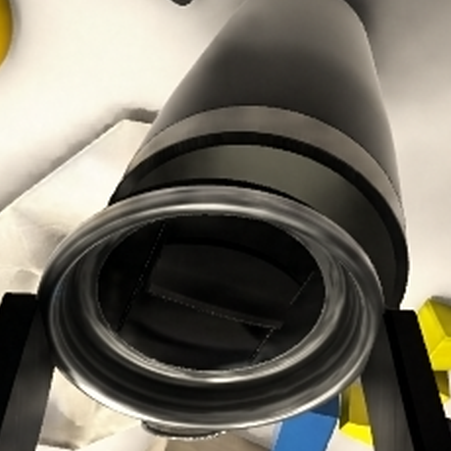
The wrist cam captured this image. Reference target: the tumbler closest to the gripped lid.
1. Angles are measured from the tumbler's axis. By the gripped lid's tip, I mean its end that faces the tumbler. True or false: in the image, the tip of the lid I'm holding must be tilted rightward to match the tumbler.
True
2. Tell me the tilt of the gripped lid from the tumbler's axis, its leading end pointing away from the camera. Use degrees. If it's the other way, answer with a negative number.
-3
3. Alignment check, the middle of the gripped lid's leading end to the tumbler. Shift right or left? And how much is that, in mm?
7 mm right
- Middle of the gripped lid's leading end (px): (211, 296)
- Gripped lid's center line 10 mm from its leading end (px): (210, 331)
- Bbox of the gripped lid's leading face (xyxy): [62, 173, 358, 384]
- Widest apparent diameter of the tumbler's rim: 286 px
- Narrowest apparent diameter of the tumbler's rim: 223 px
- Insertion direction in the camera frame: [0.15, -0.64, 0.75]
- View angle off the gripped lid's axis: 46°
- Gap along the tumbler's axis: 9 mm
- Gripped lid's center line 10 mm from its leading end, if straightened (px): (203, 328)
